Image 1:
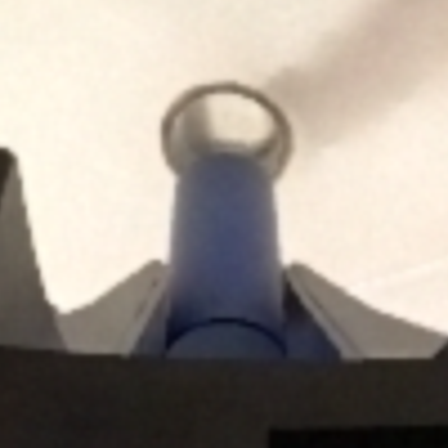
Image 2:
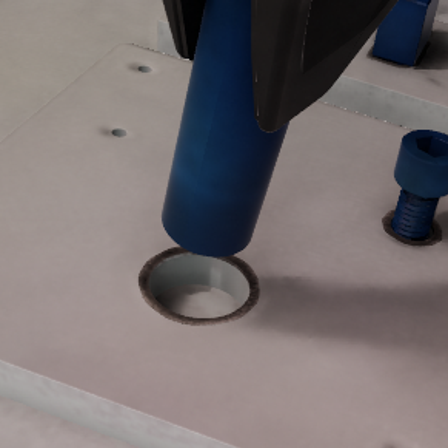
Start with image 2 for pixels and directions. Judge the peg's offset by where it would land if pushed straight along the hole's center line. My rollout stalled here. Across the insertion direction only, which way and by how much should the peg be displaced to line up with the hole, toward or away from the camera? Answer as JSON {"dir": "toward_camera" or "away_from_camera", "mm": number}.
{"dir": "away_from_camera", "mm": 3.1}
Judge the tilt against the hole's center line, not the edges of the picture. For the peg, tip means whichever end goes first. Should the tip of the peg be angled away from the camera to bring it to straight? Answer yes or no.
no
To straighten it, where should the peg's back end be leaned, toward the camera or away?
It should be leaned away from the camera.
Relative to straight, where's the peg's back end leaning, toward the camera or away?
It's leaning toward the camera.
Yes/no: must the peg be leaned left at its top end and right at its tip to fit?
yes
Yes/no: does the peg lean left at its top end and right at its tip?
no
